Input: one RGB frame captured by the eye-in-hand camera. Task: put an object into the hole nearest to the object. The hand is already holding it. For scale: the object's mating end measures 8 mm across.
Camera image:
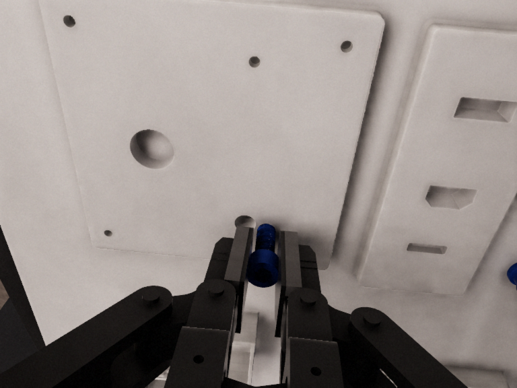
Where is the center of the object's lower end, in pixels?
(266, 230)
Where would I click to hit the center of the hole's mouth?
(245, 223)
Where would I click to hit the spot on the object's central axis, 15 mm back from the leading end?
(264, 252)
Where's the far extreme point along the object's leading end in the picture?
(265, 238)
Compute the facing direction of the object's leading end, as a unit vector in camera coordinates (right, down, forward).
[0.07, -0.52, 0.85]
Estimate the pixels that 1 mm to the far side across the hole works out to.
1.8
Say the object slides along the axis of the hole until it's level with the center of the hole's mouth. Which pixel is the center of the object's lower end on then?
(266, 228)
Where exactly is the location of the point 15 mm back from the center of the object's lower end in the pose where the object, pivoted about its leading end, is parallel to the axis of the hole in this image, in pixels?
(264, 254)
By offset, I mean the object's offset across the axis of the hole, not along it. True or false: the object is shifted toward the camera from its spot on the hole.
False
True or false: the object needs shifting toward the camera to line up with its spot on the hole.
True
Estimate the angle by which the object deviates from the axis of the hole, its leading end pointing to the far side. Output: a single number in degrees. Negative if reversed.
4
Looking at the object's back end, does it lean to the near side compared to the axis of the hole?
Yes
